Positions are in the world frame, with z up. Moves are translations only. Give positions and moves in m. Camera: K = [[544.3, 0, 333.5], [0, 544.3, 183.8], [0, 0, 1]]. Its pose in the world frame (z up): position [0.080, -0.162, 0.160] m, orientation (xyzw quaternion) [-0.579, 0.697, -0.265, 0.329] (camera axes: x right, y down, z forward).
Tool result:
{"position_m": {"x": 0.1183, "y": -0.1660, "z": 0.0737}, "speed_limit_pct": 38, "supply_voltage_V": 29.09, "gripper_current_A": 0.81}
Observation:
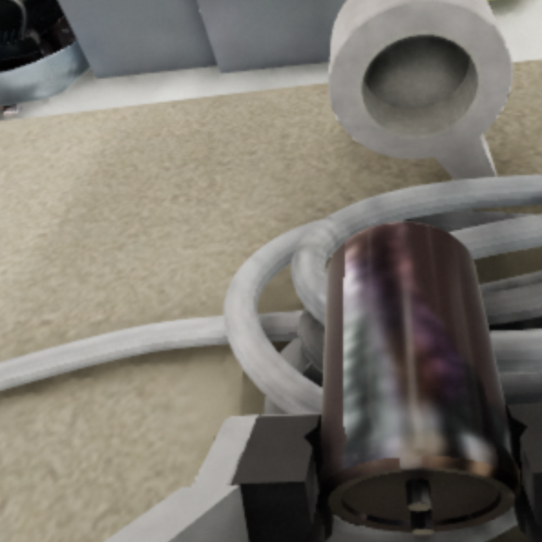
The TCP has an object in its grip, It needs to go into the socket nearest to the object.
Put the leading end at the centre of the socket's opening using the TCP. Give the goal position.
{"x": 0.1749, "y": -0.1834, "z": 0.0765}
